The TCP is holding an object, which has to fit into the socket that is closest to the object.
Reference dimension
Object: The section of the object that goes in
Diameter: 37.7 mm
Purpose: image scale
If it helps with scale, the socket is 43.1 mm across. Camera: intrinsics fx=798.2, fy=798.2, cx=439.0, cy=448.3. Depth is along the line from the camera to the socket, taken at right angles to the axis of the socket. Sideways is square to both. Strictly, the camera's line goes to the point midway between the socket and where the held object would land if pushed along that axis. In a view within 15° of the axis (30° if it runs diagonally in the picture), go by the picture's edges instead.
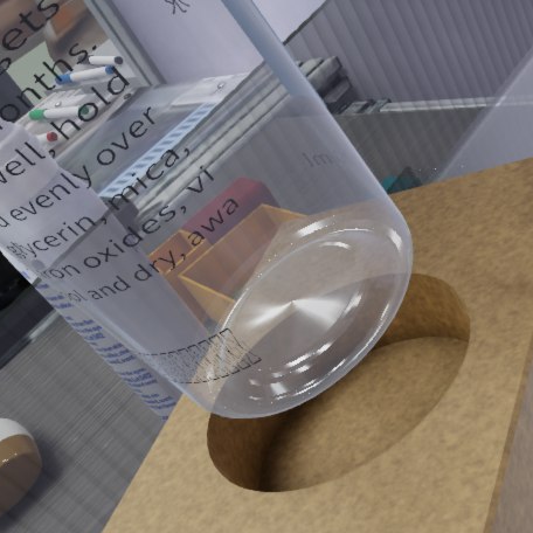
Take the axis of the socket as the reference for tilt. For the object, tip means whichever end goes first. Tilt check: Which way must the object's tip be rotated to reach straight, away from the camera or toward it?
The tip must be rotated 4.1° toward the camera.

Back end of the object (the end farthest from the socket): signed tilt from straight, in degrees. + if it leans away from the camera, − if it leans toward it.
-4.1°

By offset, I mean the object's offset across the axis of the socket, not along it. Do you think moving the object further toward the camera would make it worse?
No

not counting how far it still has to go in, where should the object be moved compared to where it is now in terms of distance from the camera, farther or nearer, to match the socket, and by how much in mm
nearer, 1 mm

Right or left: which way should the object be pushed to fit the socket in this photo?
It should be pushed to the left.

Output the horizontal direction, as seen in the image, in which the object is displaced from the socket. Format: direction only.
right

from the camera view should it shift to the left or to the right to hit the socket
to the left

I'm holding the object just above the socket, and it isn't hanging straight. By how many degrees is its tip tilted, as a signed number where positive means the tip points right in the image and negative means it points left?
7.4°

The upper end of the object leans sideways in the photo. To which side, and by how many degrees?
Left, 7.4°
